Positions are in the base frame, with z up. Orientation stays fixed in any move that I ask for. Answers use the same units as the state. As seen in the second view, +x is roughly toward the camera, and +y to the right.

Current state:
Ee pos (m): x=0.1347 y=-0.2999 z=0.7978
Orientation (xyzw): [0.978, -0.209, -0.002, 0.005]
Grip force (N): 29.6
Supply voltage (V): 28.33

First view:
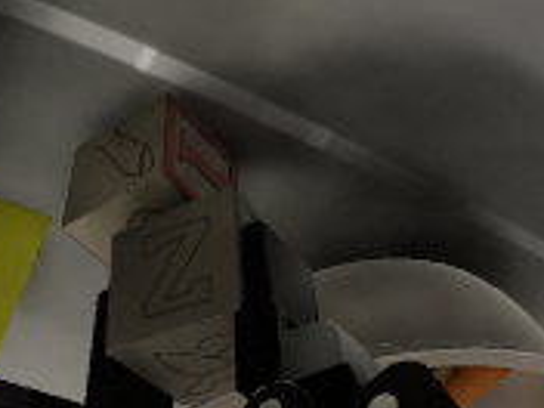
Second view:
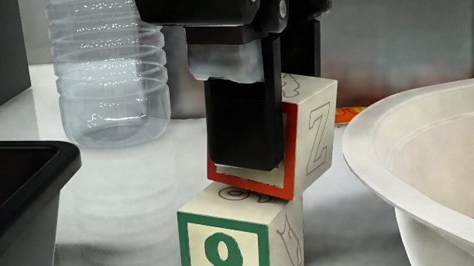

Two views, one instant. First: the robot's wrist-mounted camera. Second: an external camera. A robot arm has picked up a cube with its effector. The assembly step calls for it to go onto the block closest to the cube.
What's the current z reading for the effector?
0.7978 m
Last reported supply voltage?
28.33 V
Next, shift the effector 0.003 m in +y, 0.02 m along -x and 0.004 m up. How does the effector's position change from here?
x=-0.0200 y=0.0030 z=0.0040
